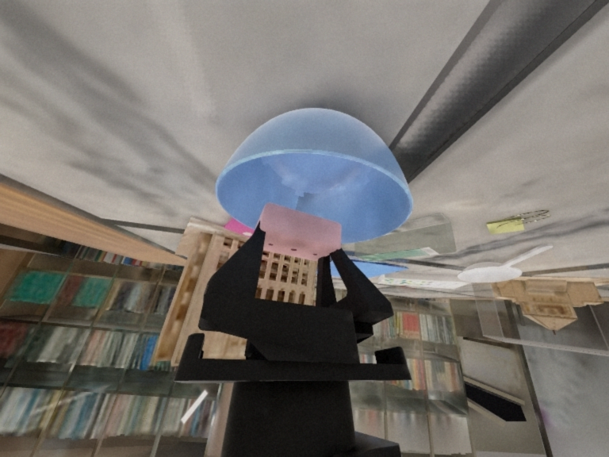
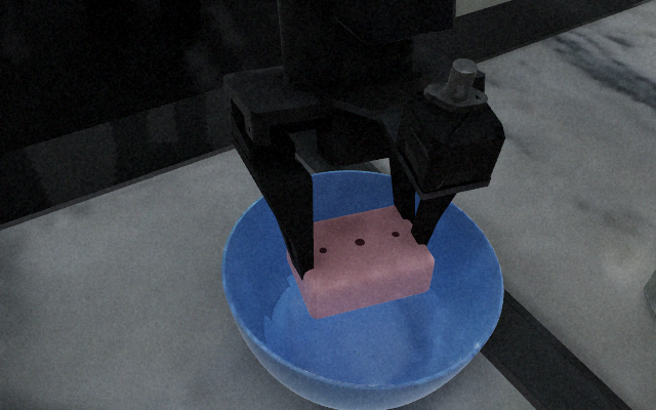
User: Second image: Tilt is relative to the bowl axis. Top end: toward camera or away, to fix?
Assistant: toward
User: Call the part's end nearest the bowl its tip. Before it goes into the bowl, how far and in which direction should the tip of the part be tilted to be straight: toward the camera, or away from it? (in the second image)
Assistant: 3° away from the camera
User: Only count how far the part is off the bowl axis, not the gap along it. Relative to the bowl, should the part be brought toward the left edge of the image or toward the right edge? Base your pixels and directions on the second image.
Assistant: It should be brought toward the right edge.
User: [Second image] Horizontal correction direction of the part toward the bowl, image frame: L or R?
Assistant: R
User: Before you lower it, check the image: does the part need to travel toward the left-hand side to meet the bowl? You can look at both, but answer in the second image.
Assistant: No
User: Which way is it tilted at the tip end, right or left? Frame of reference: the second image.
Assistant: right
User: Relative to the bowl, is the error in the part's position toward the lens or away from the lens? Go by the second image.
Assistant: Toward the lens
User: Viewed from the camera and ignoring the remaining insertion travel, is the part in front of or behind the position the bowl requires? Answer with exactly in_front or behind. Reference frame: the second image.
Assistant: in_front
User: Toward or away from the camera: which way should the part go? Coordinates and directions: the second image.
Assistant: Away from the camera
